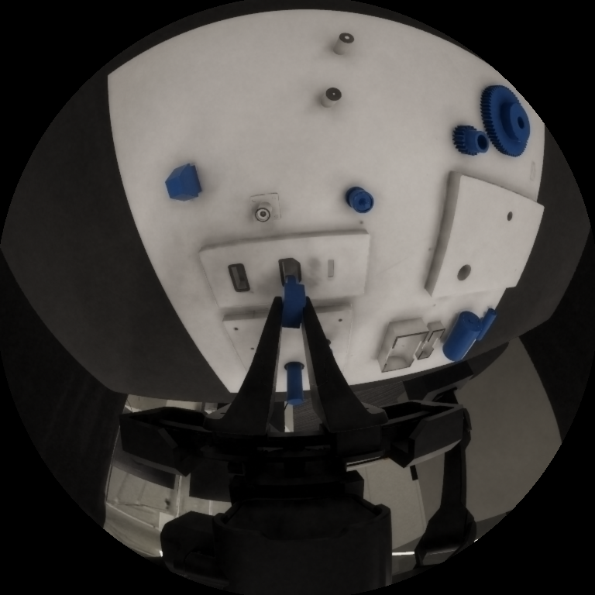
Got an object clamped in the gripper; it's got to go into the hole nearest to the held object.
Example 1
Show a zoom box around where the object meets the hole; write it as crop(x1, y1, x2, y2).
crop(230, 250, 330, 350)
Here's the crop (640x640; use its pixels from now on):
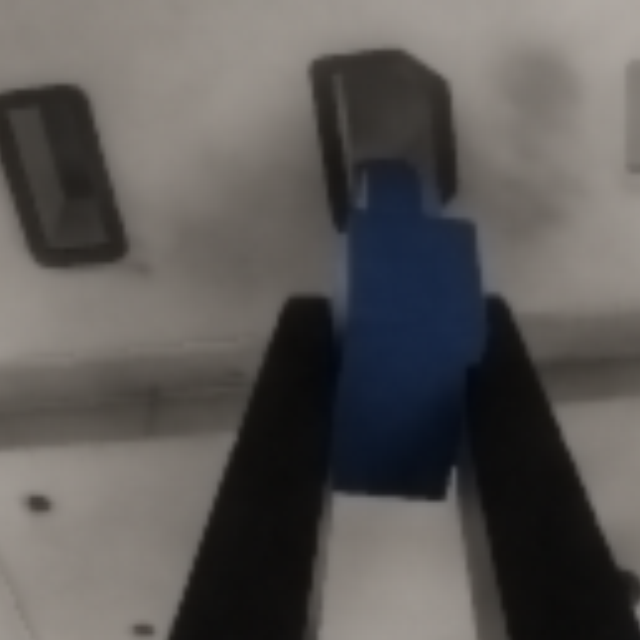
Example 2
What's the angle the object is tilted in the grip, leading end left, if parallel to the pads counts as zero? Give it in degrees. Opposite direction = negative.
0
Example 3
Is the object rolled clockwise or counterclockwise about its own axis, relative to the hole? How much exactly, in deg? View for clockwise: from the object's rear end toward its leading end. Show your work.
Across its leading end, its midline runs from [353, 231] to [428, 240]
Matched to the hole, that would run from [353, 240] to [428, 231]
So it's rolled about 16° clockwise
Answer: Clockwise, 16°
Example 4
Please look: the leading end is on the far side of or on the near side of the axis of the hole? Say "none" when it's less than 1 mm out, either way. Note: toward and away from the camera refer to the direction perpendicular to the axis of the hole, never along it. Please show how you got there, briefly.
Leading end at [391, 236], hole at [387, 144]
Gap along the axis ≈ 8.6 mm
Pushed straight in, it lands at [389, 189]
Its miss has a component of 45.6 px to the far side
Scale that way ≈ 7.71 px/mm
Offset = 45.6 / 7.71 = 5.9 mm
Answer: Far side
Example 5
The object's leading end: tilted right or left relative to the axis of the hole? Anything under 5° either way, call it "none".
none
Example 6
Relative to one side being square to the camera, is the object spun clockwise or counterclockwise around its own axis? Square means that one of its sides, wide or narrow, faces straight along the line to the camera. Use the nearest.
Clockwise
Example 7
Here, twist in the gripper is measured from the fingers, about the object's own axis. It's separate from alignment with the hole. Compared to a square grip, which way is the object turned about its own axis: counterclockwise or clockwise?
Clockwise
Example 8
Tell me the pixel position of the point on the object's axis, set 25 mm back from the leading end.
[399, 399]
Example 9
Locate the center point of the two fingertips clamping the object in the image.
[381, 312]
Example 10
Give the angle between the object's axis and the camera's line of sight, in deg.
36°
